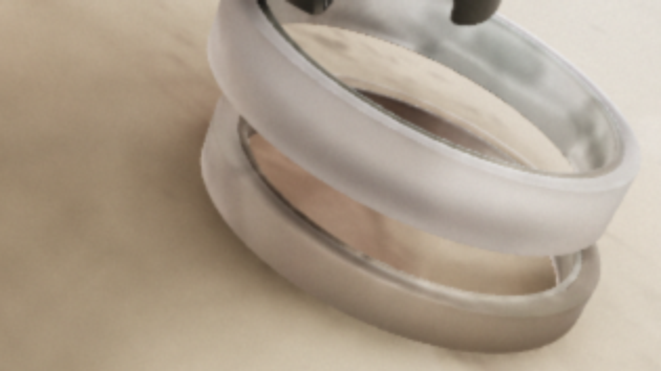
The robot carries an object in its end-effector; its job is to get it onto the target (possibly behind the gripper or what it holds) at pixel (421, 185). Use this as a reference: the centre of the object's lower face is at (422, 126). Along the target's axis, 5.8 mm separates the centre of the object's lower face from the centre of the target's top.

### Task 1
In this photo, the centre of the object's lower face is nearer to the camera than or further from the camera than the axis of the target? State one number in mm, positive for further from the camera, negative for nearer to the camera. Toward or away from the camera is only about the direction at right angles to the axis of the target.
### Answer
14.9

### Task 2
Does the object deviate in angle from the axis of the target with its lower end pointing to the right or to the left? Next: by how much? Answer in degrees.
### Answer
0.3° left

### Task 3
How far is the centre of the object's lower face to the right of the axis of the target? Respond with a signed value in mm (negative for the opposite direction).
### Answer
-4.8

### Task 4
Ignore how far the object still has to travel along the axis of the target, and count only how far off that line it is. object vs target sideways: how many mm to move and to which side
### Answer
4.8 mm, right

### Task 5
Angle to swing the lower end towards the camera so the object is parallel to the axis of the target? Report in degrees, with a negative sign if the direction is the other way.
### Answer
-0.7
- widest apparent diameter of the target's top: 424 px
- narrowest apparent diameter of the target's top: 182 px
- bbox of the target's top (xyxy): [213, 69, 602, 316]
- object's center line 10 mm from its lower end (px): (439, 86)
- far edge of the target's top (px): (451, 112)
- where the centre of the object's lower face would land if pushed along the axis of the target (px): (412, 148)
